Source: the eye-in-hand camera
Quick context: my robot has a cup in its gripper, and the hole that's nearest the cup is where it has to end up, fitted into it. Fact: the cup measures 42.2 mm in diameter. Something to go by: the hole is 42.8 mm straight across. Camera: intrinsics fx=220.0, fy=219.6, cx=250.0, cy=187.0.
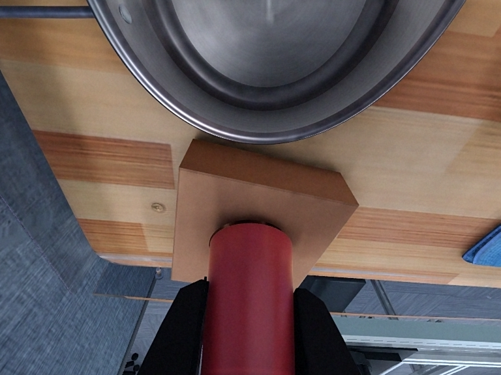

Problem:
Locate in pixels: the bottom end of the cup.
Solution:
[251, 248]

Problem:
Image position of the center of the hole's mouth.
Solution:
[249, 247]

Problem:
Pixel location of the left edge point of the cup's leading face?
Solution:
[210, 247]

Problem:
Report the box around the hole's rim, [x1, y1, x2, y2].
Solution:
[209, 219, 288, 270]

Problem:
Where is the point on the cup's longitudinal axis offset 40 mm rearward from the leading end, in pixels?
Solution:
[248, 339]

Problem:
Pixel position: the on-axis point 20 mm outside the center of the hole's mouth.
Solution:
[248, 283]

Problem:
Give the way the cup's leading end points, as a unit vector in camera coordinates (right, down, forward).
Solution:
[0.02, -0.68, 0.73]

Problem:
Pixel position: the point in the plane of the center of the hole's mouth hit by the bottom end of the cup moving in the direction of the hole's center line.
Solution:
[251, 243]

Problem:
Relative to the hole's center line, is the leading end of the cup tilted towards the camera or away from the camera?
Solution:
Towards

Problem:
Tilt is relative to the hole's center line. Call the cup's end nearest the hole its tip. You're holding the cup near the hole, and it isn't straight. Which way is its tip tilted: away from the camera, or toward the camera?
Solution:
toward

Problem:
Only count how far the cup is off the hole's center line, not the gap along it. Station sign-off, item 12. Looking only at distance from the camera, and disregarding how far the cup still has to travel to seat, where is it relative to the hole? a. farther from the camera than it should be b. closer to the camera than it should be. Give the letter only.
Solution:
b

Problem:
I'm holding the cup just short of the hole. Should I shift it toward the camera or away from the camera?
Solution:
I should shift it away from the camera.
